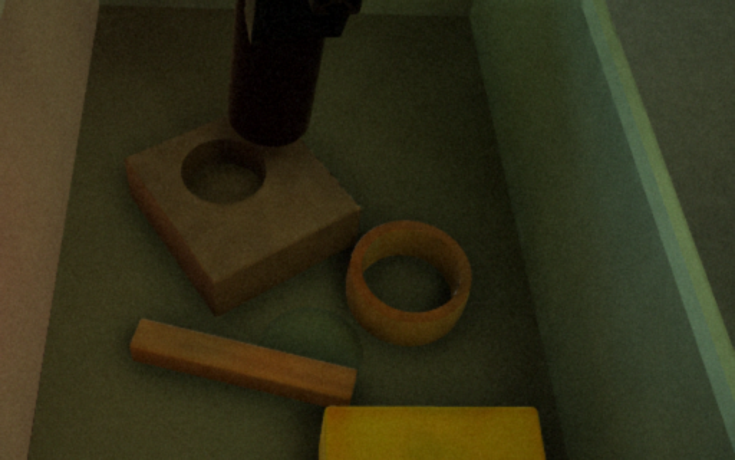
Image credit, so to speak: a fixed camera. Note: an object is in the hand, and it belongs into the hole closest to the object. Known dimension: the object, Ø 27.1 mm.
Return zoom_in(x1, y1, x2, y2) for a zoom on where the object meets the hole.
zoom_in(130, 0, 430, 300)
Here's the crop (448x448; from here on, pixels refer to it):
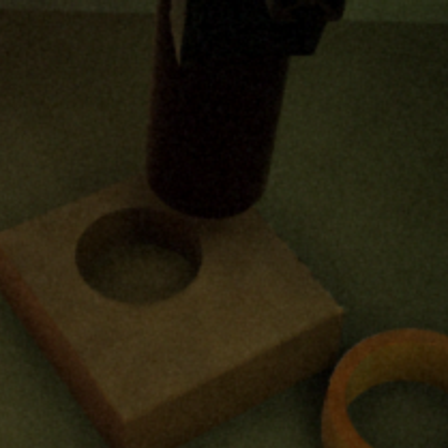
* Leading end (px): [206, 173]
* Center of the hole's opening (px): [139, 254]
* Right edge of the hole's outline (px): [202, 254]
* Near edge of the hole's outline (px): [138, 304]
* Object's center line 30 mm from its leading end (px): [219, 71]
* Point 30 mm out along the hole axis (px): [135, 161]
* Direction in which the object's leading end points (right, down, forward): [-0.18, 0.58, 0.80]
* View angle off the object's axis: 43 degrees
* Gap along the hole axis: 18.7 mm
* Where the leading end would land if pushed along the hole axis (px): [205, 229]
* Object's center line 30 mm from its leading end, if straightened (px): [208, 69]
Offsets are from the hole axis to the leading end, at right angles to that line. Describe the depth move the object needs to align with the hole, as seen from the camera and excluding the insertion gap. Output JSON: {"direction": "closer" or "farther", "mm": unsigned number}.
{"direction": "closer", "mm": 7.5}
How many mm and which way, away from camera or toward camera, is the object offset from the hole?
7.5 mm away from the camera.
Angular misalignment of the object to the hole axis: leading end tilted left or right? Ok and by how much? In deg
Left, 4 degrees
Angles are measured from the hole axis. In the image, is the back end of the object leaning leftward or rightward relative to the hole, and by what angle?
Rightward, 4°
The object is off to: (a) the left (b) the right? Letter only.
b
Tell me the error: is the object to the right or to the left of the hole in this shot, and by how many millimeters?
To the right, 14.9 millimeters
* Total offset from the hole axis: 16.7 mm
